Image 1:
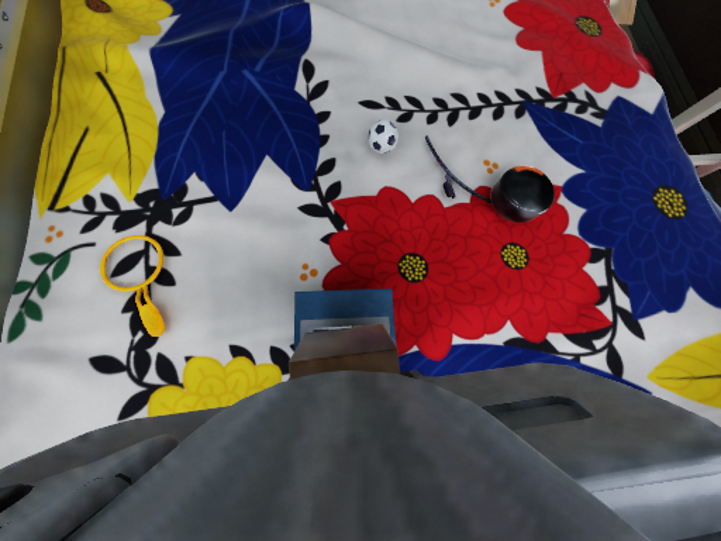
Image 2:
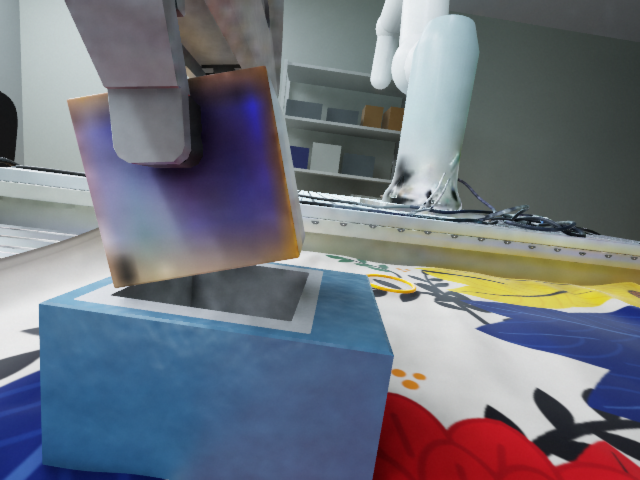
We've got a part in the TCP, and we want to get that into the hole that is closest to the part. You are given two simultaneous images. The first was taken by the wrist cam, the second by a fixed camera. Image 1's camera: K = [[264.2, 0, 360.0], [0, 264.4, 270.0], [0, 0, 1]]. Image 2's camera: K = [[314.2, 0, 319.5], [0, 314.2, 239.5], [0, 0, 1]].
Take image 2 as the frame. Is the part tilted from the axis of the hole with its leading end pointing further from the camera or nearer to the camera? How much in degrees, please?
6.6° nearer

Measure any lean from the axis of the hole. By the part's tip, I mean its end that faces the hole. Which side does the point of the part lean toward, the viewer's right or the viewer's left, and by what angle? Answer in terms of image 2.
The viewer's right, 15.4°

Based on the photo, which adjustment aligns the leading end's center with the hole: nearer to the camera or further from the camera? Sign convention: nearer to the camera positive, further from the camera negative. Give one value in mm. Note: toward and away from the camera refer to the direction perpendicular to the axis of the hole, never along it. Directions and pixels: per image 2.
-0.9

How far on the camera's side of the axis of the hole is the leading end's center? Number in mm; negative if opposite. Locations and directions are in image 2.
0.9

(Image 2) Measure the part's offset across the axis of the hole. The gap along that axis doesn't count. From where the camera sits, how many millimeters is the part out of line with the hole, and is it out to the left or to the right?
0.6 mm, to the left

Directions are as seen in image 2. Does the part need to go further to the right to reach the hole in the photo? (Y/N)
Y
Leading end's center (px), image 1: (348, 366)
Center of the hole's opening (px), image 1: (346, 365)
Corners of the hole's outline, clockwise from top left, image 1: (308, 328), (381, 324), (386, 403), (308, 409)
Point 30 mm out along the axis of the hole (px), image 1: (347, 369)
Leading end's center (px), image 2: (231, 257)
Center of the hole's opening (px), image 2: (231, 281)
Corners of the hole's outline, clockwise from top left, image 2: (109, 295), (193, 256), (309, 272), (291, 321)
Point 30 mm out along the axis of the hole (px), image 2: (236, 209)
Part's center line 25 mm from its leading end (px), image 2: (218, 195)
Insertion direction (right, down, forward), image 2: [-0.12, 0.98, 0.16]
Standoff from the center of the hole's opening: 10.6 mm
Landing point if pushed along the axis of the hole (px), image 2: (229, 282)
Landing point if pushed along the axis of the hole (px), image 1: (348, 365)
